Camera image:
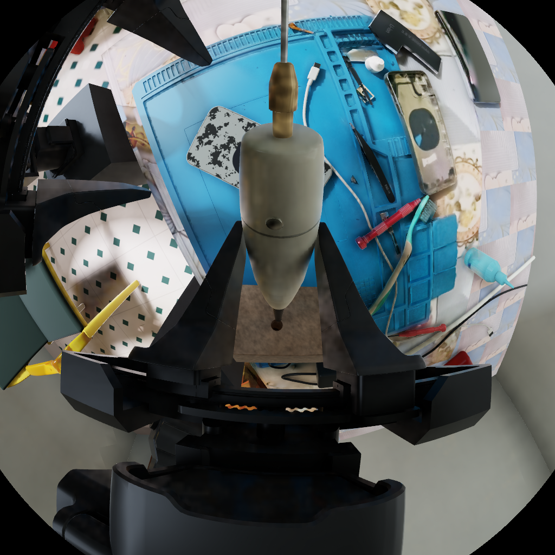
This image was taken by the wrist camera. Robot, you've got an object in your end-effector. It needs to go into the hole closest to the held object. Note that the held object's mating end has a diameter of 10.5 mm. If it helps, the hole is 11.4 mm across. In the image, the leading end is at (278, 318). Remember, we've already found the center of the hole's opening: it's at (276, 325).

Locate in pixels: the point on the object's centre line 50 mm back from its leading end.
(278, 294)

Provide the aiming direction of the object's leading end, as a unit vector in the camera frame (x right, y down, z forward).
[-0.01, 0.51, 0.86]

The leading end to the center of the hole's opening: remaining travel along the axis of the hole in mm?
Can't tell exactly at this size: roughly 0 to 19 mm. A closer look would settle it.

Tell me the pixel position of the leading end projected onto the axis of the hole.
(277, 322)

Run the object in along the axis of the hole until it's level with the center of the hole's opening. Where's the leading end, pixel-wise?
(277, 321)

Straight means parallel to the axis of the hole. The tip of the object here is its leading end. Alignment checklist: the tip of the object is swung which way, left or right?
right

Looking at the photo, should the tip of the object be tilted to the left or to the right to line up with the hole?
To the left.

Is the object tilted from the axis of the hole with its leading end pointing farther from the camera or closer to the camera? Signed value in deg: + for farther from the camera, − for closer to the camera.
-1

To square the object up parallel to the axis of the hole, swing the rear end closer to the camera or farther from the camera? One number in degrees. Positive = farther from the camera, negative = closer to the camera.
-1

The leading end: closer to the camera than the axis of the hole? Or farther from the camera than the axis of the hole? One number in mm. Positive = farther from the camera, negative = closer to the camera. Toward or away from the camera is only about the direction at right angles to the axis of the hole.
+3.8

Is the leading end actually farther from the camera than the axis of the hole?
Yes
